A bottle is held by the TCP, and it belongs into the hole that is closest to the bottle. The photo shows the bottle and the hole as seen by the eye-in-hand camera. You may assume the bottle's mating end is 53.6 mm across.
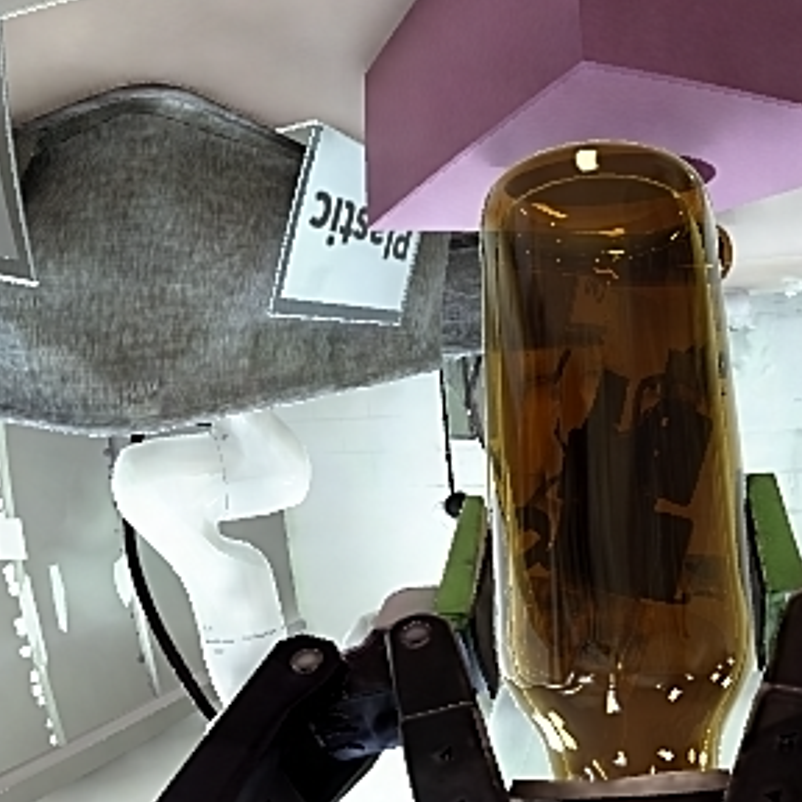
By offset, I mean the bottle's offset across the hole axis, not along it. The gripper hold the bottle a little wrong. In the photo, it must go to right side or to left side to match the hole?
Right side
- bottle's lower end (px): (594, 191)
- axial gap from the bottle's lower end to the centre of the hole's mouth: 9.2 mm

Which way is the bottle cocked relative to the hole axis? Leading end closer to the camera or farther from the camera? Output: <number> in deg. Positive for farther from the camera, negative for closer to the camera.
15.3

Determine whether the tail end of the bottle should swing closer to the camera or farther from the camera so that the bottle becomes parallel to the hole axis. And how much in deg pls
15.3° farther
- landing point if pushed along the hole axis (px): (591, 153)
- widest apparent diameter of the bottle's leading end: 206 px
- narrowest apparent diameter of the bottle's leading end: 99 px

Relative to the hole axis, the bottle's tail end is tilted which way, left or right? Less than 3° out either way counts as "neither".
neither

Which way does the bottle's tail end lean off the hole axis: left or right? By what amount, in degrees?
0.1° left
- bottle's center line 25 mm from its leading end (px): (602, 291)
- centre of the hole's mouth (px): (610, 183)

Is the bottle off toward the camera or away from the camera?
toward the camera
